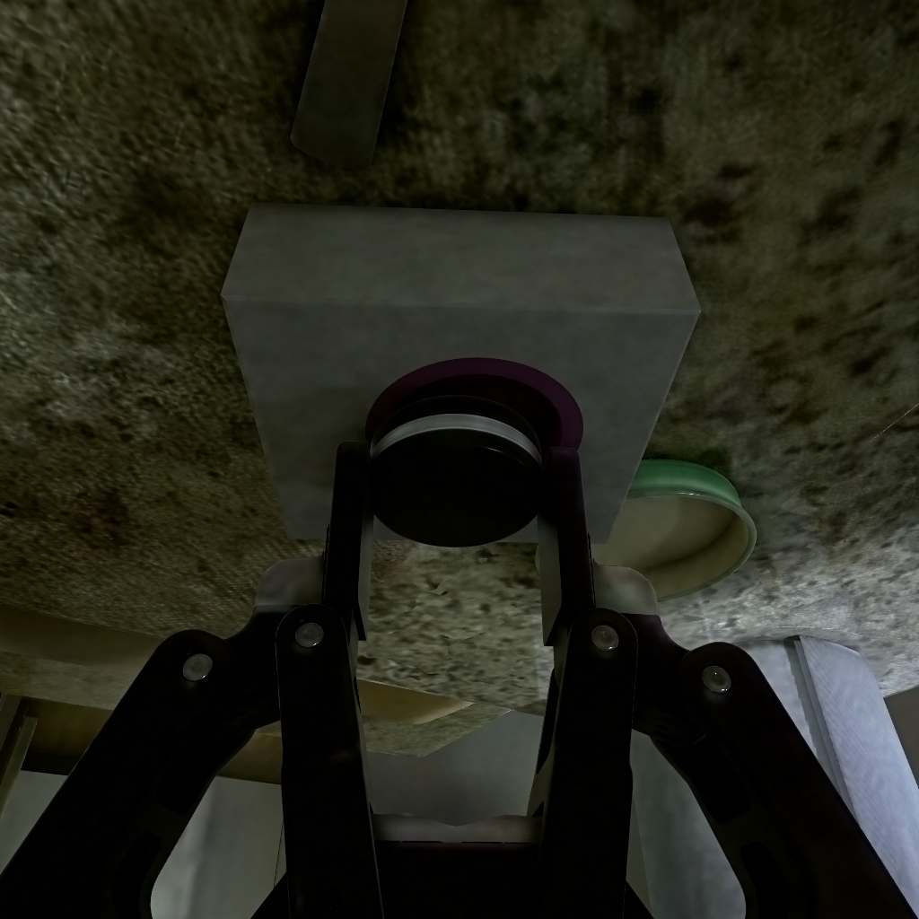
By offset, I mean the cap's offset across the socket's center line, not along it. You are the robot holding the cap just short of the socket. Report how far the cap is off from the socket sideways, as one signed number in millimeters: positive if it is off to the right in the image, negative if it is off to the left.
-4.5 mm
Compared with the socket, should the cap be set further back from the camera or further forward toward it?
Further forward
